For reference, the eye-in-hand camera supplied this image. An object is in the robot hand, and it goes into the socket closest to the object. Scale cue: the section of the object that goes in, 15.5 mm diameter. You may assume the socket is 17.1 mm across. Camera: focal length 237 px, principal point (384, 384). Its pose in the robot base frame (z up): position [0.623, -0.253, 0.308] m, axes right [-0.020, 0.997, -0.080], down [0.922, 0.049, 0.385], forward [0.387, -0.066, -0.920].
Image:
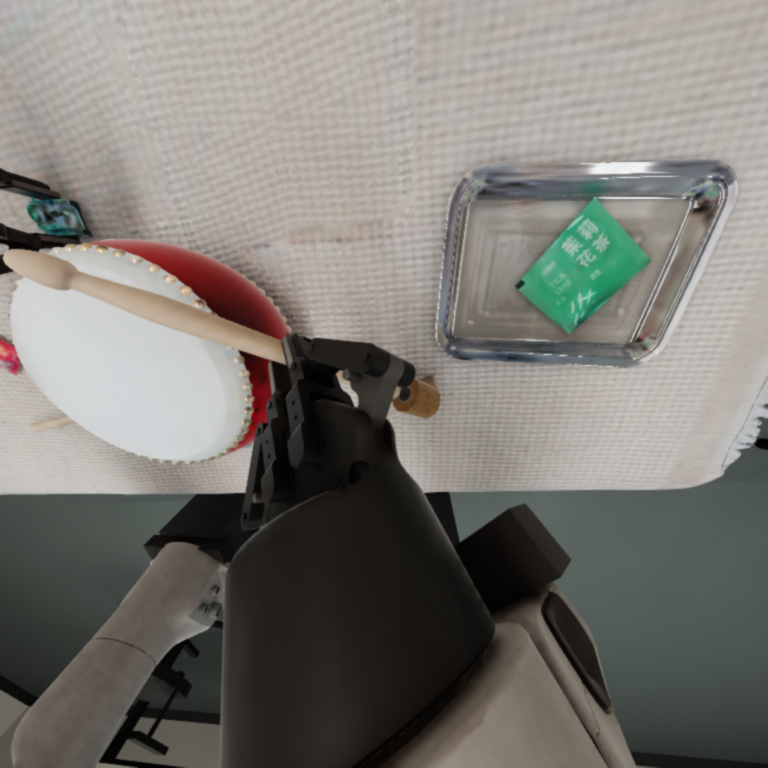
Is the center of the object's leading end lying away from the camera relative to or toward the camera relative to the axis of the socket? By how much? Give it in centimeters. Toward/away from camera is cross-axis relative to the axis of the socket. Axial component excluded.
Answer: Toward, 0.17 cm

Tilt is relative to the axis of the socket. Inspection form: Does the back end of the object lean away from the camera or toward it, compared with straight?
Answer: The back end leans 2° toward the camera.

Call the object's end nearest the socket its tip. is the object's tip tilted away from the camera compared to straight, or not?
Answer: yes

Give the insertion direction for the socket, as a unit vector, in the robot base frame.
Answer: [0.48, 0.68, -0.55]

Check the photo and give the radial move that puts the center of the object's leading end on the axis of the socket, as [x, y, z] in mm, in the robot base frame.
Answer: [-1.3, -0.6, -2.0]

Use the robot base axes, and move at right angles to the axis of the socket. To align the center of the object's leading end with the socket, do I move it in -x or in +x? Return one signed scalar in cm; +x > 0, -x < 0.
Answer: -0.13

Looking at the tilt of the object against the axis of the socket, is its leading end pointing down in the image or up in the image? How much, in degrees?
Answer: 0°
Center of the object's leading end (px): (395, 392)
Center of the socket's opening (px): (404, 393)
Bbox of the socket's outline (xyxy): [399, 386, 410, 401]
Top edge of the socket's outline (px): (407, 386)
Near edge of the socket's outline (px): (410, 395)
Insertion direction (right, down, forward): [0.72, 0.27, 0.65]
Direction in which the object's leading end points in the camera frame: [0.69, 0.25, 0.68]
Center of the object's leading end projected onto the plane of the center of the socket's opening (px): (405, 395)
